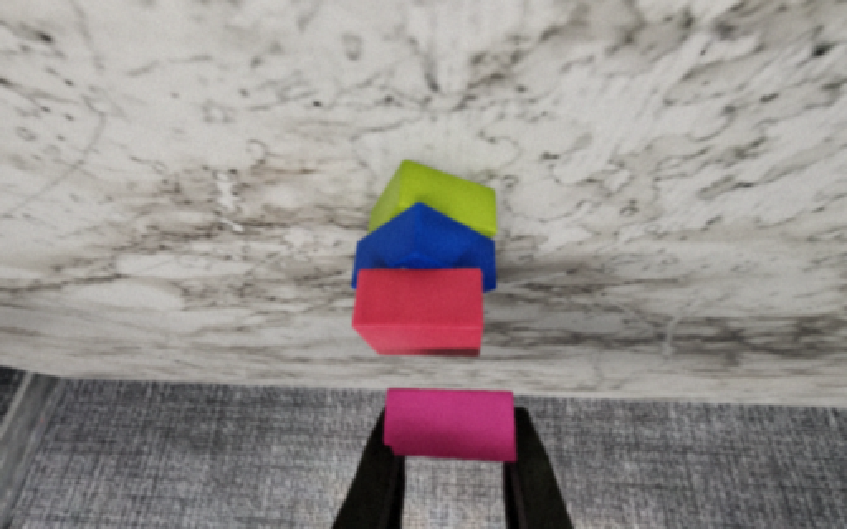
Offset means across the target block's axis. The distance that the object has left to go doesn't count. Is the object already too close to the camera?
No

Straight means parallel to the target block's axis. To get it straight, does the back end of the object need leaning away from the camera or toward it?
Toward the camera

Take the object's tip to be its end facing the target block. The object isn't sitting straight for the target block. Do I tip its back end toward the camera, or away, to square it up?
Toward

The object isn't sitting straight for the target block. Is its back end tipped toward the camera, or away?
Away

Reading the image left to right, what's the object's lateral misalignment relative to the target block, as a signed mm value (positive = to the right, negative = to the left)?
+9 mm

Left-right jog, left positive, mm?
9 mm
